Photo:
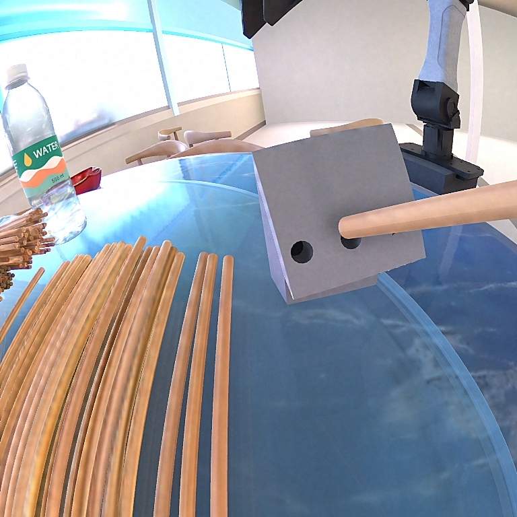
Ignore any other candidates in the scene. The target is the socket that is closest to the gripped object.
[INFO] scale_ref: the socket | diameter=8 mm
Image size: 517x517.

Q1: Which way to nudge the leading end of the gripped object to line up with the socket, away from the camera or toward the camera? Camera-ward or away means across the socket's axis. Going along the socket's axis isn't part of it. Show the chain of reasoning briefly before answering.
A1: Leading end at [346, 227], socket at [351, 238]
Gap along the axis ≈ 8.8 mm
Pushed straight in, it lands at [338, 227]
Its miss has a component of 13.5 px toward the camera
Scale that way ≈ 2.63 px/mm
Offset = 13.5 / 2.63 = 5.1 mm
Answer: Away
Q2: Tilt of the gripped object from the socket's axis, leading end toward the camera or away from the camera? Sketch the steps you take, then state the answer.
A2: Leading end at [346, 227]
50 mm back along its center line: [497, 202]
If it were straight, that would be at [444, 233]
The difference has a component of 65.4 px away from the camera
At about 3.84 px/mm, that's 65.4 / 3.84 = 17.0 mm
Its rear end leans asin(17.0 / 50) = 20° that way, so its leading end points toward the camera
Answer: Toward
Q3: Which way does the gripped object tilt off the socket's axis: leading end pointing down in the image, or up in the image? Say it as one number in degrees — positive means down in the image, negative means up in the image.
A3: 9
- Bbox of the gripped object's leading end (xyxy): [337, 217, 354, 238]
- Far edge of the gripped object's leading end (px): [354, 229]
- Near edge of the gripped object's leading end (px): [337, 226]
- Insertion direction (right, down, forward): [0.02, -0.12, 0.99]
